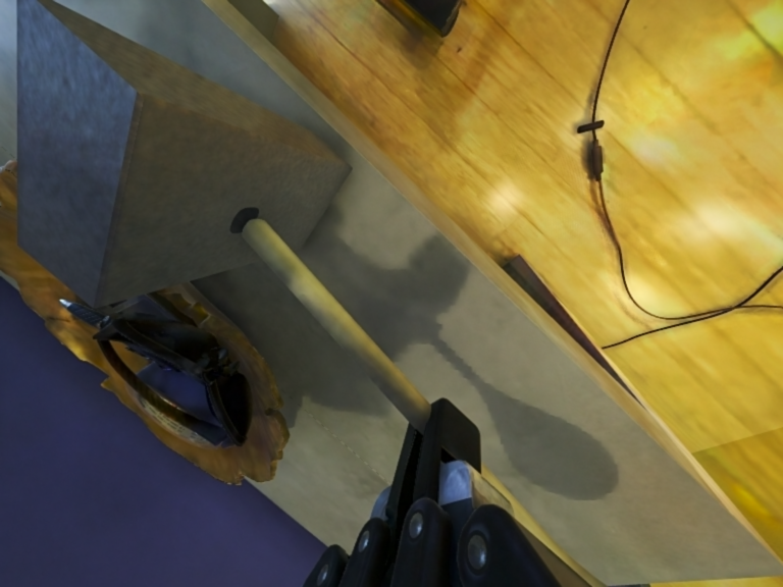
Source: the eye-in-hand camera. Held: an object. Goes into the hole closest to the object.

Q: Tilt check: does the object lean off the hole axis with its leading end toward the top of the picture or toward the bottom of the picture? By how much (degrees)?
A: 5.4° up
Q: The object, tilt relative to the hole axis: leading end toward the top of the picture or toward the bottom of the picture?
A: Up
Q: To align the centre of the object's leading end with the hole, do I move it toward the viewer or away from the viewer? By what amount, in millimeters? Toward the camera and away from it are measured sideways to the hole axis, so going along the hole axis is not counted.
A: 2 mm toward
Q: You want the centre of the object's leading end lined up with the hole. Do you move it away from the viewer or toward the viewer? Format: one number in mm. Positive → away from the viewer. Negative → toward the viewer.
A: -2
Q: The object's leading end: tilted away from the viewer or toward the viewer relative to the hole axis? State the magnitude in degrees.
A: 5.8° away
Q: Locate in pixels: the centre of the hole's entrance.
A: (245, 220)
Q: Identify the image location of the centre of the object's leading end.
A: (252, 227)
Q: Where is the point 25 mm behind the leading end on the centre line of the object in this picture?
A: (291, 270)
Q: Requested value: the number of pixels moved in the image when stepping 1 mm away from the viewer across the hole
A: 1.4
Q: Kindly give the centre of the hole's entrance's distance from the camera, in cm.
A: 12.0 cm
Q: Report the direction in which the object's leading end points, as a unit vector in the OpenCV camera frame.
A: [-0.68, -0.73, 0.06]
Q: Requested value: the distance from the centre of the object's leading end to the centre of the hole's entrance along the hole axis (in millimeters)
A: 3
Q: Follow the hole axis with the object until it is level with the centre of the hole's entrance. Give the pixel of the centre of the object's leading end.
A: (247, 222)
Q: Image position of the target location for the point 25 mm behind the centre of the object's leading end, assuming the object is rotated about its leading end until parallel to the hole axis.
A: (297, 267)
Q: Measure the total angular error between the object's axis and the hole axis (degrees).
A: 8.0
